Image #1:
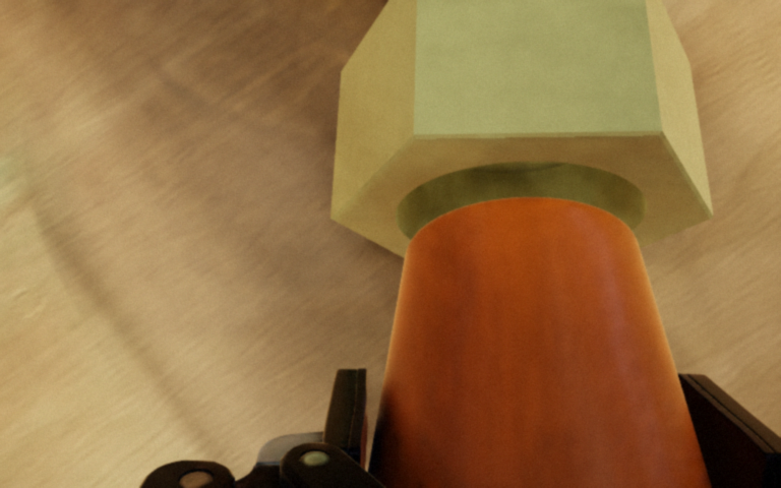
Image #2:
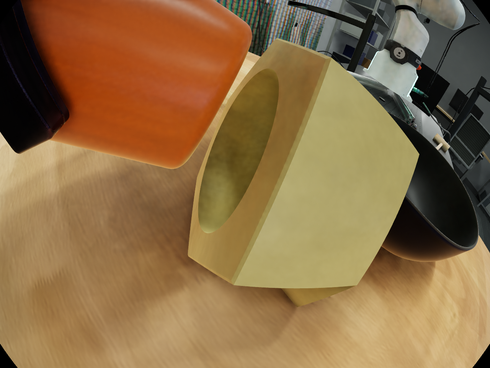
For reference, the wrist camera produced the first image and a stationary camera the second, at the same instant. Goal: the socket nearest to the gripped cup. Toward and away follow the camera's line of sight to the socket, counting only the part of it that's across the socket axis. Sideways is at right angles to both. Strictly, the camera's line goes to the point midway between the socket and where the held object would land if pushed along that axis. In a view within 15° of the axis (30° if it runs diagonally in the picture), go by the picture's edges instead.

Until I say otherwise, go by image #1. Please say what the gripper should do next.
Swing the gripped cup's back end 4° away from the camera, pivoting on its leading end. Move the gripped cup 16 mm away from the camera. Then slide it straight in.
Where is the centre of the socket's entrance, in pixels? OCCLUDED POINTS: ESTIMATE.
(517, 219)
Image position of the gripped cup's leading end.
(517, 244)
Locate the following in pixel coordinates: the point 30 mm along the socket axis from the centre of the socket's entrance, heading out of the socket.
(520, 323)
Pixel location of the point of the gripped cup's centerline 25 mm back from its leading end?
(522, 339)
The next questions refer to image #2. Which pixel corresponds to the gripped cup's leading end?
(212, 98)
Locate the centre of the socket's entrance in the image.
(227, 146)
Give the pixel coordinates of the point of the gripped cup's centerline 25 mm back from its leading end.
(149, 69)
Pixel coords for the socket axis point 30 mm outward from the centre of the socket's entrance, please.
(156, 120)
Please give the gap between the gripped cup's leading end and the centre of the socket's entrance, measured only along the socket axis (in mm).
14 mm
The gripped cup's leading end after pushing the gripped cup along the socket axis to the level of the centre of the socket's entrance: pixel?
(246, 113)
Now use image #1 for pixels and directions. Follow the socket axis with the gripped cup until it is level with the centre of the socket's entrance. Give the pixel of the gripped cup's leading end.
(515, 196)
